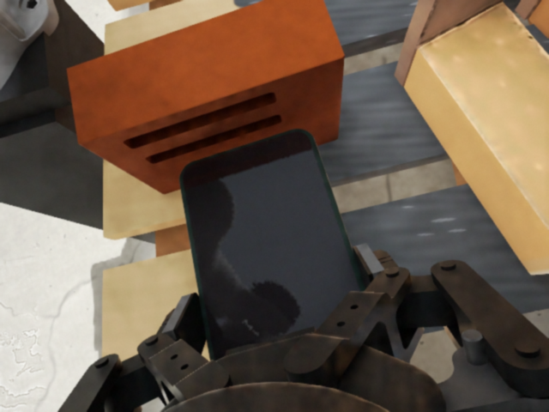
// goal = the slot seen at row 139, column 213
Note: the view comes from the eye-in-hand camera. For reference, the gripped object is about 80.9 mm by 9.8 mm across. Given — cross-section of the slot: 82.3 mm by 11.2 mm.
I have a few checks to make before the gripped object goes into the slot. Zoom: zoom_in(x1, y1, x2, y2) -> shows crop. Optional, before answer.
zoom_in(100, 60, 410, 370)
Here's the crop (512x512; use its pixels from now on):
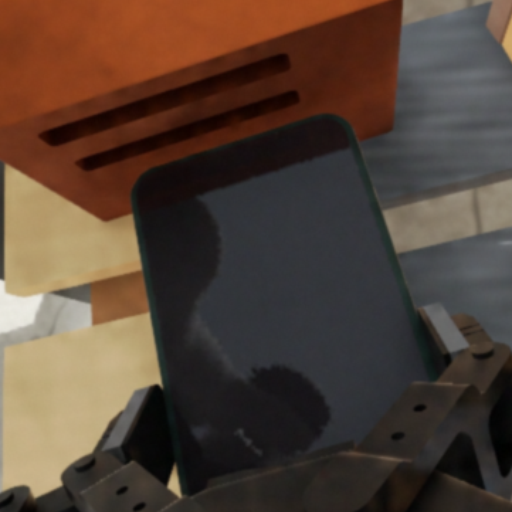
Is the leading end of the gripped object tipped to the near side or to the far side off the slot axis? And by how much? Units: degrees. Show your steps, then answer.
If it were straight, the gripped object would be seen about 66° from end-on
It's seen about 59° from end-on
Its back end leans 66 - 59 = 7° to the near side, so its leading end points to the far side
=> Far side, 7°
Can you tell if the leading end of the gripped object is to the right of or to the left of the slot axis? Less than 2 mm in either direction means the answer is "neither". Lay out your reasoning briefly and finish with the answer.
Leading end at (237, 145), slot at (187, 131)
Gap along the axis ≈ 8.9 mm
Pushed straight in, it lands at (230, 122)
Its miss has a component of 44.0 px right
Scale that way ≈ 2.83 px/mm
Offset = 44.0 / 2.83 = 15.5 mm
=> Right
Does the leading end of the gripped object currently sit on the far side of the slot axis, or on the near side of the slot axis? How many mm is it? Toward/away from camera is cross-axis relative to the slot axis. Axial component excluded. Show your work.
Leading end at (237, 145), slot at (187, 131)
Gap along the axis ≈ 8.9 mm
Pushed straight in, it lands at (230, 122)
Its miss has a component of 1.8 px to the far side
Scale that way ≈ 1.28 px/mm
Offset = 1.8 / 1.28 = 1.4 mm
=> Far side, 1.4 mm
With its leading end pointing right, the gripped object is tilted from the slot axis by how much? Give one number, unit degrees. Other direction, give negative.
1
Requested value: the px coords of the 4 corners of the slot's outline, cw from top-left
(71, 161), (297, 88), (301, 102), (86, 172)
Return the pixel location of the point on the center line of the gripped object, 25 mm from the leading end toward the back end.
(252, 207)
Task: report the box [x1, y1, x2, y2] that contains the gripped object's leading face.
[139, 108, 332, 179]
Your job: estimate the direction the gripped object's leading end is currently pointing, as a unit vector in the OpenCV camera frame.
[-0.24, -0.90, 0.37]
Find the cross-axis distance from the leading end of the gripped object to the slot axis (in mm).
15.6 mm
